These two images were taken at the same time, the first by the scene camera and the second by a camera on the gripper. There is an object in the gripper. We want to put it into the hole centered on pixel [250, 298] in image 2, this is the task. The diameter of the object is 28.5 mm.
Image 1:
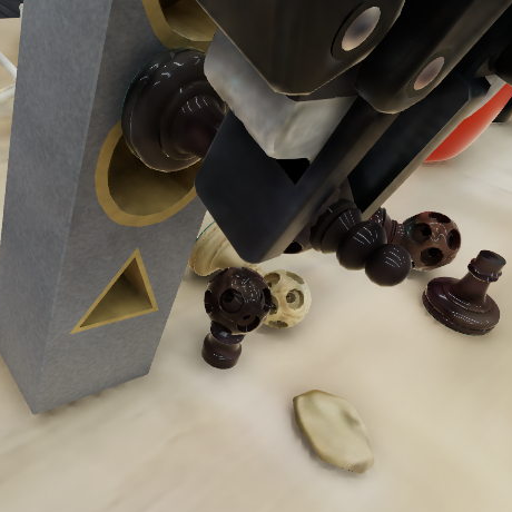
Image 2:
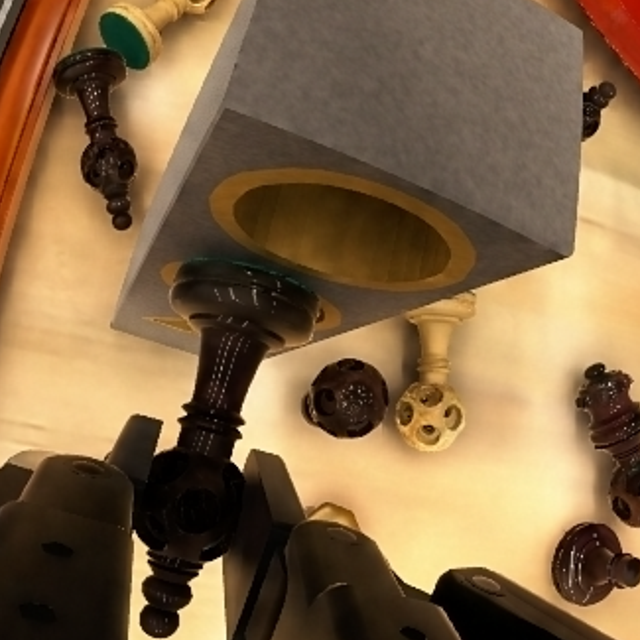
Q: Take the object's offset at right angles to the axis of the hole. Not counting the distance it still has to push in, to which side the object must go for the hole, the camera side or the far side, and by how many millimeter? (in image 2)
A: To the far side, 17.2 mm.
